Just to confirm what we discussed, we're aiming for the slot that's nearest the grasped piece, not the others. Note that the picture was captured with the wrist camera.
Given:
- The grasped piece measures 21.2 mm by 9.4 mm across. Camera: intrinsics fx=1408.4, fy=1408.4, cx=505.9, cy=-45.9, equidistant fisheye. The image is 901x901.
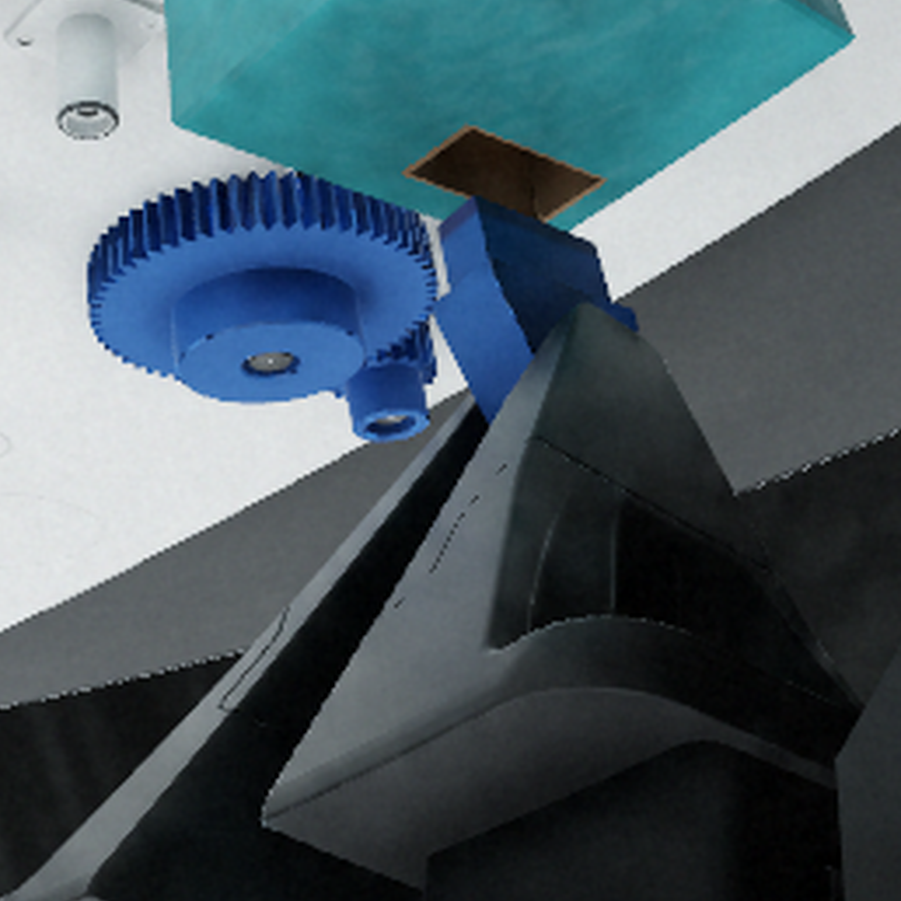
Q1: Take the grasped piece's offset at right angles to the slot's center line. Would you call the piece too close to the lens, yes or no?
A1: Yes
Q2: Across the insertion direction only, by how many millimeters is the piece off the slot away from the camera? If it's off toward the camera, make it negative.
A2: -3.5 mm
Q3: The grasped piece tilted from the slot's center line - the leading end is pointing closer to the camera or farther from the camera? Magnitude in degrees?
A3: 7.0° farther
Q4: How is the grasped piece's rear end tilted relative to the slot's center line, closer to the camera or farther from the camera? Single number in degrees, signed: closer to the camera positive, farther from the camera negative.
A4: 7.0
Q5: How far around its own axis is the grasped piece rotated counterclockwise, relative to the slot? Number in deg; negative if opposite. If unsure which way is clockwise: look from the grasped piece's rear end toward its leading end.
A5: 2.9
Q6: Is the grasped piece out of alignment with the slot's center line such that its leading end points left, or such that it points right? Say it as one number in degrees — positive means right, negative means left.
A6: 0.1
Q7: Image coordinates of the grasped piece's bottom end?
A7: [518, 235]
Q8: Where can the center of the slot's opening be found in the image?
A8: [507, 177]
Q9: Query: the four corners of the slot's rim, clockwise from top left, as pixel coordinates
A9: [408, 174], [471, 128], [600, 180], [539, 221]
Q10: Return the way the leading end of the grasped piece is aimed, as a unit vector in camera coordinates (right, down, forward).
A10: [-0.18, -0.66, 0.73]
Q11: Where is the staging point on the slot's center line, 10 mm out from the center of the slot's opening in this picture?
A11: [525, 251]
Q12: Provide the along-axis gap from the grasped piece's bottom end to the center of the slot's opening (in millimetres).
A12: 9.7
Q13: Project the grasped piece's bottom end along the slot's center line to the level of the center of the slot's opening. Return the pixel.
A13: [500, 163]
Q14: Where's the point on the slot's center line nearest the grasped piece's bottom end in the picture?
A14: [524, 249]
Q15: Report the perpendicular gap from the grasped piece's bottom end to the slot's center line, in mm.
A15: 3.5
